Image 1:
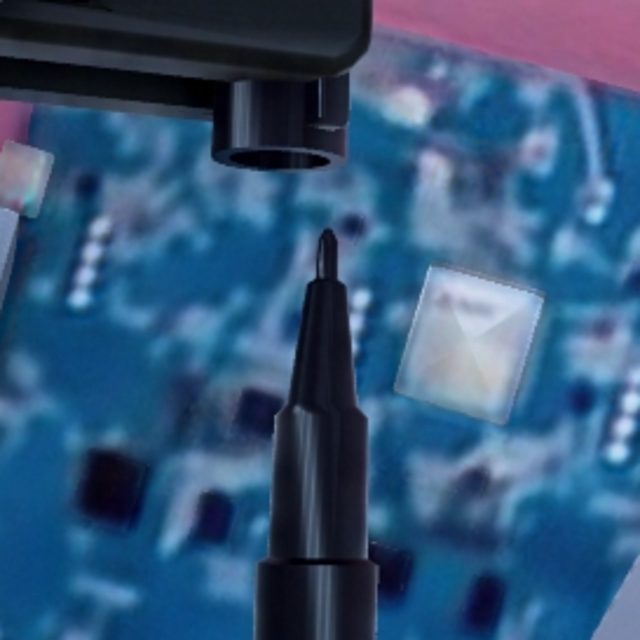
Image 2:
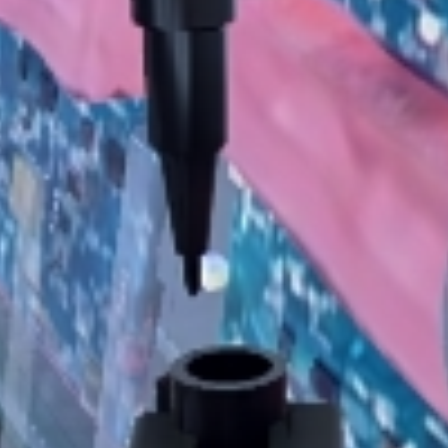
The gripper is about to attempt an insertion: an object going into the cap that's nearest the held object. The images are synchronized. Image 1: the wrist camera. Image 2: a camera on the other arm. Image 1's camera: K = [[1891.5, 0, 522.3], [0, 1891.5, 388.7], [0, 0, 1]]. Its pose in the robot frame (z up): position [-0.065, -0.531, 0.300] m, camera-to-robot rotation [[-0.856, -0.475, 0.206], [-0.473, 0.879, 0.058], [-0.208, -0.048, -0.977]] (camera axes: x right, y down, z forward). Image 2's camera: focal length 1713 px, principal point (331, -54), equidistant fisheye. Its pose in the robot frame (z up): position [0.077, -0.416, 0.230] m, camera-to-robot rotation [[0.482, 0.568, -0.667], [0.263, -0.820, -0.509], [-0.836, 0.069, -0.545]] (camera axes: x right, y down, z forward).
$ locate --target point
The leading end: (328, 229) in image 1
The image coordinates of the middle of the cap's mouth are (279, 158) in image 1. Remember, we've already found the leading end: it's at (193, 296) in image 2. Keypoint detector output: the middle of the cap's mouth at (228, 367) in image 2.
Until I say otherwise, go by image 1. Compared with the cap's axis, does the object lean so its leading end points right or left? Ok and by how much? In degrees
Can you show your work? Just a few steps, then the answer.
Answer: Leading end at (328, 229)
20 mm back along its center line: (319, 480)
If it were straight, that would be at (317, 480)
The difference has a component of 1.8 px right
At about 12.78 px/mm, that's 1.8 / 12.78 = 0.1 mm
Its rear end leans asin(0.1 / 20) = 0° that way
=> 0°
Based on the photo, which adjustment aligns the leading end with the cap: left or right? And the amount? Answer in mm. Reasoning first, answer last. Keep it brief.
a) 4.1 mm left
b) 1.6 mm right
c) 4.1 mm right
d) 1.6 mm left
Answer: Leading end at (328, 229), cap at (279, 158)
Gap along the axis ≈ 5.9 mm
Pushed straight in, it lands at (331, 156)
Its miss has a component of 51.8 px right
Scale that way ≈ 12.57 px/mm
Offset = 51.8 / 12.57 = 4.1 mm
=> a
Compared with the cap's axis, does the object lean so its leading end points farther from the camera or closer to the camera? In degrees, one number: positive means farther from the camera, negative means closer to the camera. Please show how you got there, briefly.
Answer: If it were straight, the object would be seen about 81° from end-on
It's seen about 81° from end-on
Its rear end leans 81 - 81 = 0°
=> 0
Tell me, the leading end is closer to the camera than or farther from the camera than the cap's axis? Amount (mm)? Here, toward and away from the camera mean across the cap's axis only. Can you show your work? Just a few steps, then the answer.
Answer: Image 1: leading end at (328, 229), cap at (279, 158)
Image 2: leading end at (193, 296), cap at (228, 367)
Let g be the gap along the axis, d the offset away from image 1's camera, and s the offset to the right in image 1
s ≈ 4.1 mm
In image 1 it looks 5.3 mm out along the axis: 0.98 g + 0.19 d = 5.3
In image 2 it looks -3.0 mm across the axis (right is positive): 0.98 d - 0.18 s = -3.0
Solving: g = 5.9 mm, d = -2.3 mm
=> closer, 2.3 mm
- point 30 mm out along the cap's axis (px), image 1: (263, 531)
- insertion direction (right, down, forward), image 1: [0.03, -1.00, 0.08]
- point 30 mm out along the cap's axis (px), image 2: (217, 53)
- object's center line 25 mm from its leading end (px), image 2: (185, 35)
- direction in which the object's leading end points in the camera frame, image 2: [0.01, 0.99, 0.15]
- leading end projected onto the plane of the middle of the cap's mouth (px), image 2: (196, 353)
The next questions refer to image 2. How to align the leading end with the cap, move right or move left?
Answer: right
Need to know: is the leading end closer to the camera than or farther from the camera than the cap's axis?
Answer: farther
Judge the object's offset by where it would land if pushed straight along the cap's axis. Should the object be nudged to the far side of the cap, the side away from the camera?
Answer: No
